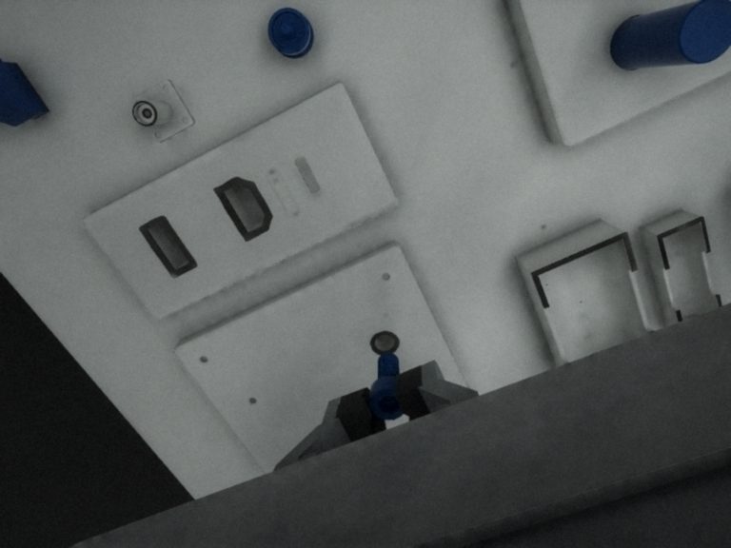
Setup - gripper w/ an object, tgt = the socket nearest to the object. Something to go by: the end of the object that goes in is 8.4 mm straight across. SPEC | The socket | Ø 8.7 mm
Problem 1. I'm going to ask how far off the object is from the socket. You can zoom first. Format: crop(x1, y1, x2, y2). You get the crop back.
crop(320, 290, 480, 450)
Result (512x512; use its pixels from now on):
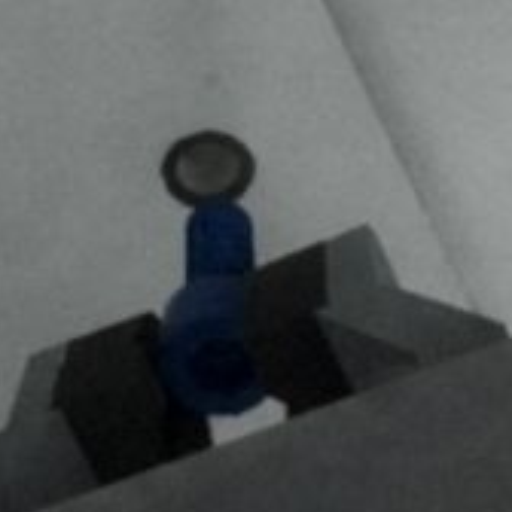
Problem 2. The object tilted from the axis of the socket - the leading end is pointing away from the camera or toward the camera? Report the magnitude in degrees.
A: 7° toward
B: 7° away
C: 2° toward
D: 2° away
D
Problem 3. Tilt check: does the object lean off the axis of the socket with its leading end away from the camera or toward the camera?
away
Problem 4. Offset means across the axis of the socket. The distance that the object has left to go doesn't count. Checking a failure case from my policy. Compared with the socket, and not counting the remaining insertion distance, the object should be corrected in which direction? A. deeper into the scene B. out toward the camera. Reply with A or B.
A
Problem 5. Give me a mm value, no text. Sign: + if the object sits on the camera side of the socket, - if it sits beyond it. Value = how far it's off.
4.8
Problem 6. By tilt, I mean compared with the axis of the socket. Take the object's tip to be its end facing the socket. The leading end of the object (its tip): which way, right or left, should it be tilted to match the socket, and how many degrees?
Left, 4°
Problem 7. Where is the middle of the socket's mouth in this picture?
[208, 170]
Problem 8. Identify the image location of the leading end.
[219, 227]
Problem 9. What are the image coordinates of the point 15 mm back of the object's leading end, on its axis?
[219, 295]
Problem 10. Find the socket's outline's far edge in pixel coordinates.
[211, 198]
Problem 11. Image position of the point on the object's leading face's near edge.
[215, 197]
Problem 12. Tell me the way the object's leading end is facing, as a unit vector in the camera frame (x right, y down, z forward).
[0.05, -0.34, 0.94]
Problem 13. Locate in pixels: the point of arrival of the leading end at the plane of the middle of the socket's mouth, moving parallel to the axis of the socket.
[208, 140]
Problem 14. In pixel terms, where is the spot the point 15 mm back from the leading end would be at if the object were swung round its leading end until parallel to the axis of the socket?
[227, 299]
